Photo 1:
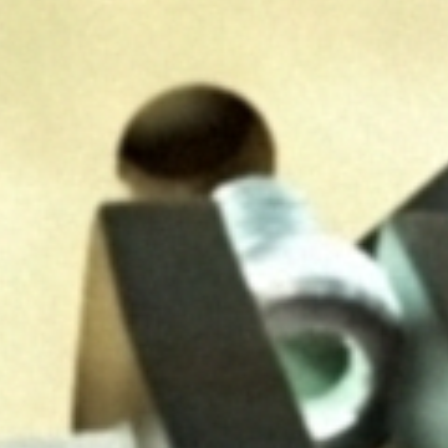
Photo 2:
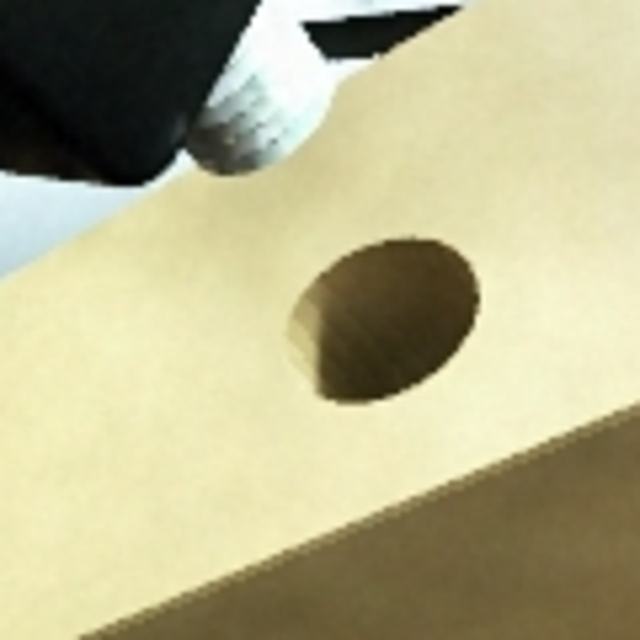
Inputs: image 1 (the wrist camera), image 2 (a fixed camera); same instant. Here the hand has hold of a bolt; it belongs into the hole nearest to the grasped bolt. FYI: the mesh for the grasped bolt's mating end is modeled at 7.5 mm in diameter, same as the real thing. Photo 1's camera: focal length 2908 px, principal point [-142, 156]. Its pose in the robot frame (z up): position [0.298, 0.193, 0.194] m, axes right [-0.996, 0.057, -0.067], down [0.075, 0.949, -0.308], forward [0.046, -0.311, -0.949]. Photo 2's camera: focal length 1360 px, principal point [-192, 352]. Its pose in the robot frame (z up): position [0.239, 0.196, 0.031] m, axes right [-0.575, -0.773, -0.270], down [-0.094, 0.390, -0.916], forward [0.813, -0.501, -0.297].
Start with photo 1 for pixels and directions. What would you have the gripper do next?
Tilt the bolt's tail end 2° toward the viewer, pivoting on its leading end. Shift the bolt 2.2 mm to the left. Then push it straight in.

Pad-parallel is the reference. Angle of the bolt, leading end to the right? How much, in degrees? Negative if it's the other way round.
2
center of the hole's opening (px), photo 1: [196, 161]
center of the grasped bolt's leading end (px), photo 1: [255, 233]
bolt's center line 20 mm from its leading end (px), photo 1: [301, 355]
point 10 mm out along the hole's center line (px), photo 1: [209, 205]
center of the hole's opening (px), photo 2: [376, 318]
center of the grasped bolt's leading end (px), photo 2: [257, 111]
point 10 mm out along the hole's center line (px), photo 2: [293, 216]
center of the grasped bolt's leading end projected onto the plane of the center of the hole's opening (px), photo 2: [416, 314]
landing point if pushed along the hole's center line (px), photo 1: [227, 151]

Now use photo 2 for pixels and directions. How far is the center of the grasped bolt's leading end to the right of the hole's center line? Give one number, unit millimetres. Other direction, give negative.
1.8

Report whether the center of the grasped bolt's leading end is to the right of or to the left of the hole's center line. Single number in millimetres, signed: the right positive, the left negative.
1.8
